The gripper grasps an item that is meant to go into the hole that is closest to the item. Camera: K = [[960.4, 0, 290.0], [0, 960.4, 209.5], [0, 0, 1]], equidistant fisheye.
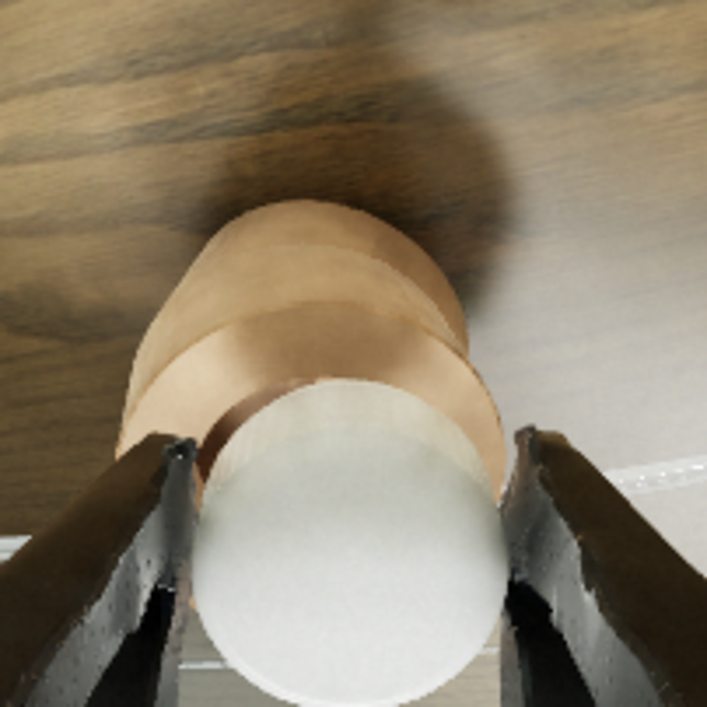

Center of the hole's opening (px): [313, 488]
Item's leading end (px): [348, 504]
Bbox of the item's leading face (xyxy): [217, 378, 477, 619]
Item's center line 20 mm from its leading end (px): [350, 579]
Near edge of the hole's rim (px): [290, 379]
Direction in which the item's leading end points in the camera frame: [0.04, -0.05, 1.00]
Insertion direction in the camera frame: [-0.07, -0.25, 0.97]
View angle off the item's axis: 20°
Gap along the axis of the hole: 16 mm
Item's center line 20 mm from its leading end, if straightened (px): [374, 615]
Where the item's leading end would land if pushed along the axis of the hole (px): [332, 439]
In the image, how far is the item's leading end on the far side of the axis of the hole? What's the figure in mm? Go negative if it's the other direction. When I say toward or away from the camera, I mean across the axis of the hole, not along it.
-6
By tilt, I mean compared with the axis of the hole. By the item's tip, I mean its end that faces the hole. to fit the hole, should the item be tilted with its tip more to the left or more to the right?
left
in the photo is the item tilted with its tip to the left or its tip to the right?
right
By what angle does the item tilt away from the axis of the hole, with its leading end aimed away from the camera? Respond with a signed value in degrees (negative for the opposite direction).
13
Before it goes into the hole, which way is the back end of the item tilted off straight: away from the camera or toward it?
The back end is tilted 13° toward the camera.
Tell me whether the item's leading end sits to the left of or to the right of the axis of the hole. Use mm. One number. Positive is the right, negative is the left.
4
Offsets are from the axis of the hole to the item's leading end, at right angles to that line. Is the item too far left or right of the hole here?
right
